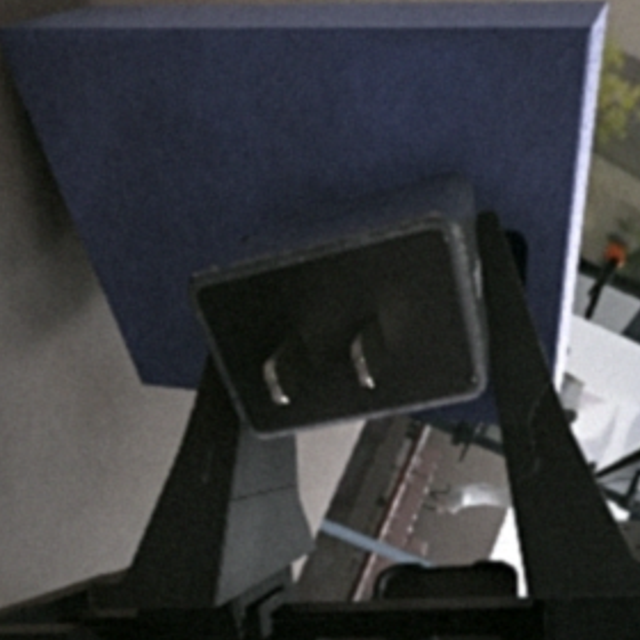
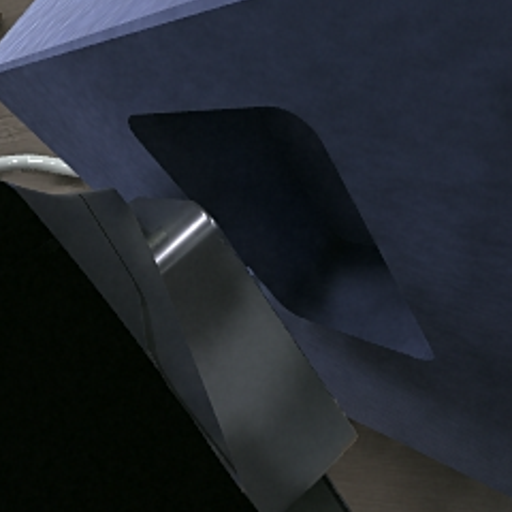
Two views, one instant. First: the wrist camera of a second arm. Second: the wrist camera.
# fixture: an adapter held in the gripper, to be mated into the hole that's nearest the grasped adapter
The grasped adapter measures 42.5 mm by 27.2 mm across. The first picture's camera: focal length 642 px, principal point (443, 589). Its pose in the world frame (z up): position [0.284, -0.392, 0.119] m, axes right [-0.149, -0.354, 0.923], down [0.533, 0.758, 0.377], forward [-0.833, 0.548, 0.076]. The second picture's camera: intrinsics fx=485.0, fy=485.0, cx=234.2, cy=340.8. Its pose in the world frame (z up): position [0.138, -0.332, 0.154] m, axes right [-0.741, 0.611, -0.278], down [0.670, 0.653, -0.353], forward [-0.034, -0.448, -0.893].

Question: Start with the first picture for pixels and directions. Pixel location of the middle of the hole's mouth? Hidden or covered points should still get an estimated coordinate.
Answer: (431, 291)
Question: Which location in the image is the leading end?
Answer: (385, 264)
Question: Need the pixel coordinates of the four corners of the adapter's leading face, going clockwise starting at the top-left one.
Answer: (271, 218), (468, 166), (492, 307), (315, 346)
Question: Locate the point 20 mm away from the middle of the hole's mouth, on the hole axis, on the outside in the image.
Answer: (407, 331)
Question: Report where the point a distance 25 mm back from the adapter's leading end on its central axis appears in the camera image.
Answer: (367, 295)
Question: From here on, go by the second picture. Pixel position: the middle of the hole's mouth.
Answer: (292, 251)
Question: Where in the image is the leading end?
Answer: (248, 316)
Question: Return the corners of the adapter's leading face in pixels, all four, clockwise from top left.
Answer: (133, 193), (205, 196), (368, 443), (271, 379)
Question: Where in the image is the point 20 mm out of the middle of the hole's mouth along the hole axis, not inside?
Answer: (205, 386)
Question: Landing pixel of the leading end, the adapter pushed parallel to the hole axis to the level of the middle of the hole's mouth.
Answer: (275, 275)
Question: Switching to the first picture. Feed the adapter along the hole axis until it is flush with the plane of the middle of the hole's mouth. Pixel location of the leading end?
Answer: (395, 251)
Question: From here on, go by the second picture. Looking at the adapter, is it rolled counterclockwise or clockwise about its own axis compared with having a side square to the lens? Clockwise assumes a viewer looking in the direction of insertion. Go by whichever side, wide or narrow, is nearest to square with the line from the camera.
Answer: clockwise
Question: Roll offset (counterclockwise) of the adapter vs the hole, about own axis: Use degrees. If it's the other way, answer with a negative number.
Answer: 13
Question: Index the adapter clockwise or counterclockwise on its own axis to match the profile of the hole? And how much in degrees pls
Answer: 13° clockwise
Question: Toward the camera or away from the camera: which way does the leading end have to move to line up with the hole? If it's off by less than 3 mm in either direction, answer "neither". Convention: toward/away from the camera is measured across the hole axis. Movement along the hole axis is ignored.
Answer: toward
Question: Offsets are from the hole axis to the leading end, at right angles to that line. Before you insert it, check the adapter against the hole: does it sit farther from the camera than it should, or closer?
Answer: Farther
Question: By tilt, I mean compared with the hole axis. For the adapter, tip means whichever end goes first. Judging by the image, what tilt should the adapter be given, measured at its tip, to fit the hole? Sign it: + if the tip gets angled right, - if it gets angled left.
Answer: -14°
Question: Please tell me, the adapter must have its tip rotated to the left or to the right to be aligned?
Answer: To the left.
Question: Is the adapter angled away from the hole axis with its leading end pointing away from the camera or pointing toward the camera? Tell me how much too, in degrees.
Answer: 1° away
